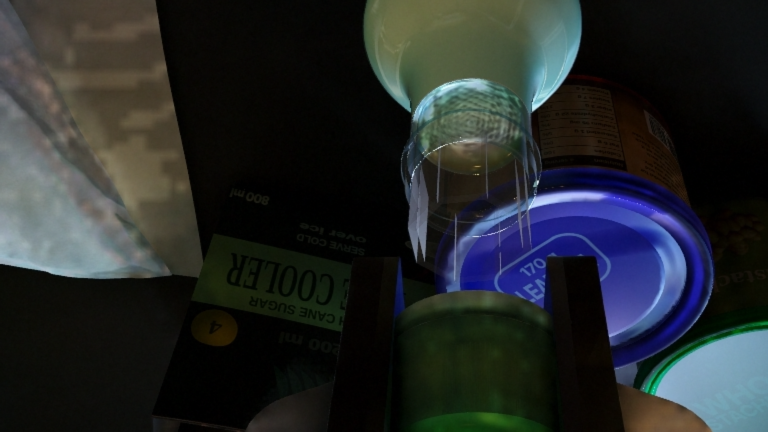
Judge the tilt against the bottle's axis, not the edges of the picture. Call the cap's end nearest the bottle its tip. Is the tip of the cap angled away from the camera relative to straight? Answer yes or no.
no

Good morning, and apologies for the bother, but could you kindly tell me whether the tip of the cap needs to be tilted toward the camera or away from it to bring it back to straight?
Away

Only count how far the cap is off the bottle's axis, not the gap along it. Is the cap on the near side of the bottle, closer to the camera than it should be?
No
